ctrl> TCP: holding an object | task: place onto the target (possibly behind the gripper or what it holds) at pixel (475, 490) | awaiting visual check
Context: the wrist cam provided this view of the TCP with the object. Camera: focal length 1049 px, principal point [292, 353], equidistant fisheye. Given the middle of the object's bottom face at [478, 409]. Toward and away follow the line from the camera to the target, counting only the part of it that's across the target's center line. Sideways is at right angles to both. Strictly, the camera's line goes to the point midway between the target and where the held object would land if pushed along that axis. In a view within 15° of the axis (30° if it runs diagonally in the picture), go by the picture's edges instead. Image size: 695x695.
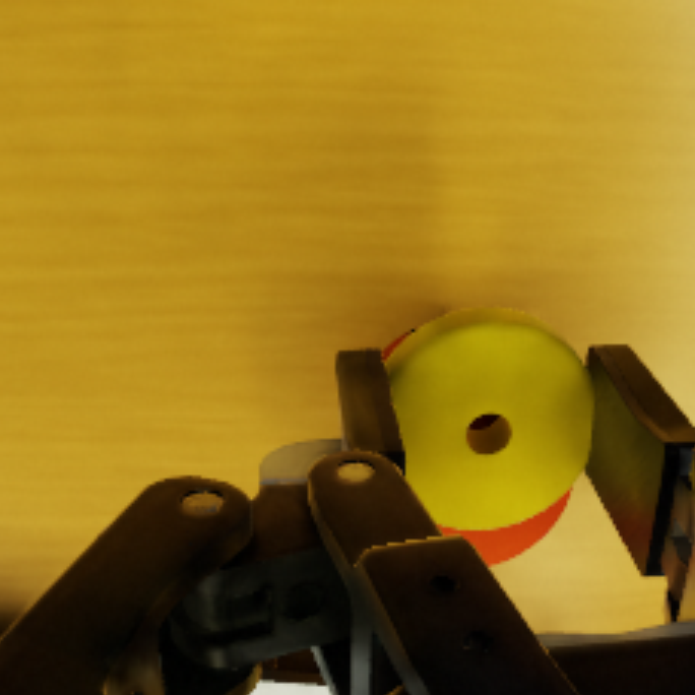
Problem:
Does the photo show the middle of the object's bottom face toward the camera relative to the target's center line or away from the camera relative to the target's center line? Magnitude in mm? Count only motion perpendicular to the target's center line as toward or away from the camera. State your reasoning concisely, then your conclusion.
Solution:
Leading end at [478, 409], target at [475, 490]
Gap along the axis ≈ 3.7 mm
Pushed straight on, it lands at [474, 399]
Its miss has a component of 86.0 px toward the camera
Scale that way ≈ 4.75 px/mm
Offset = 86.0 / 4.75 = 18.1 mm
Answer: Toward, 18.1 mm
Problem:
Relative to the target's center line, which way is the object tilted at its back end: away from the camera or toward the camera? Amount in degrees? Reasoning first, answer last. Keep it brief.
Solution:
If it were straight, the object would be seen about 31° from end-on
It's seen about 28° from end-on
Its back end leans 31 - 28 = 3° toward the camera, so its leading end points away from the camera
Answer: Toward, 3 deg
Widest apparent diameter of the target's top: 206 px
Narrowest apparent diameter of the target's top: 167 px
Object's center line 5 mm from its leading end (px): [484, 422]
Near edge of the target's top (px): [443, 407]
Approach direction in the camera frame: [-0.04, -0.43, 0.90]
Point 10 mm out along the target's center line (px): [486, 522]
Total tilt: 3 deg
